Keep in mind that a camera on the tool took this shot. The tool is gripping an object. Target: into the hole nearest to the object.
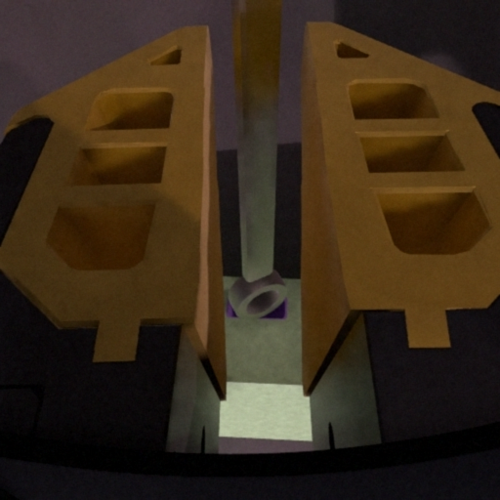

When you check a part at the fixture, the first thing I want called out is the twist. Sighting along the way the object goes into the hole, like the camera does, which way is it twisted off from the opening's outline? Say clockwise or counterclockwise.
counterclockwise
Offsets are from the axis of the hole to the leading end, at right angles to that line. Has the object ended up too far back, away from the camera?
No
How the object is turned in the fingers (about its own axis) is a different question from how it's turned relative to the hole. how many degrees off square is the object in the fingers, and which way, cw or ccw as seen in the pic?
25° ccw
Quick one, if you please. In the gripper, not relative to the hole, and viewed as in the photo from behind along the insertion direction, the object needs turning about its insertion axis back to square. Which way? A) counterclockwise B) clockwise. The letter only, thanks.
B
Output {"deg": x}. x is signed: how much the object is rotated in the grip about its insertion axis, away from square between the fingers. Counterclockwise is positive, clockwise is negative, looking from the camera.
{"deg": 25}
